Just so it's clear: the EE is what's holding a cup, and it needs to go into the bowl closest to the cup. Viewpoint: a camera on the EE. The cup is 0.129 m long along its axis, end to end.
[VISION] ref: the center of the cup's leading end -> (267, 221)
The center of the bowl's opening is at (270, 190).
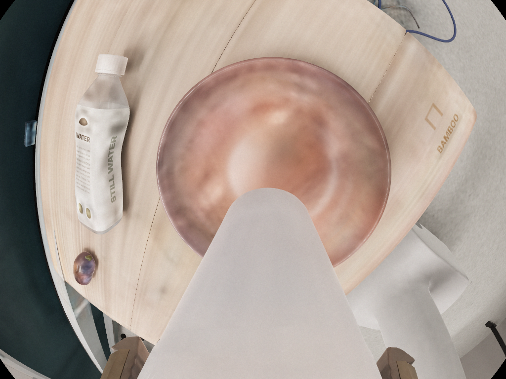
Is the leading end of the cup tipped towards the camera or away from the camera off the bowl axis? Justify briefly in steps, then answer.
Leading end at (267, 221)
50 mm back along its center line: (266, 278)
If it were straight, that would be at (261, 266)
The difference has a component of 12.1 px away from the camera
At about 1.26 px/mm, that's 12.1 / 1.26 = 9.6 mm
Its rear end leans asin(9.6 / 50) = 11° that way, so its leading end points towards the camera
Answer: Towards
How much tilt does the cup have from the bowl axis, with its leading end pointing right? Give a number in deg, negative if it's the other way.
-5
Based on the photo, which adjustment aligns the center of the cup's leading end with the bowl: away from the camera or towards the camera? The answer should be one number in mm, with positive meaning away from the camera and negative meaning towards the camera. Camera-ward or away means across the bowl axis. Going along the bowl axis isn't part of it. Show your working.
Leading end at (267, 221), bowl at (270, 190)
Gap along the axis ≈ 20.0 mm
Pushed straight in, it lands at (269, 209)
Its miss has a component of 19.0 px away from the camera
Scale that way ≈ 1.12 px/mm
Offset = 19.0 / 1.12 = 17.0 mm
Answer: -17.0
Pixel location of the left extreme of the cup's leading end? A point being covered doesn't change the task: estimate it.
(227, 217)
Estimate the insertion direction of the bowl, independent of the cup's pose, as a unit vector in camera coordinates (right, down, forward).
[0.13, -0.35, 0.93]
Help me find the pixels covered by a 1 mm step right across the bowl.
1.2
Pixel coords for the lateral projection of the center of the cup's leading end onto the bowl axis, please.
(269, 201)
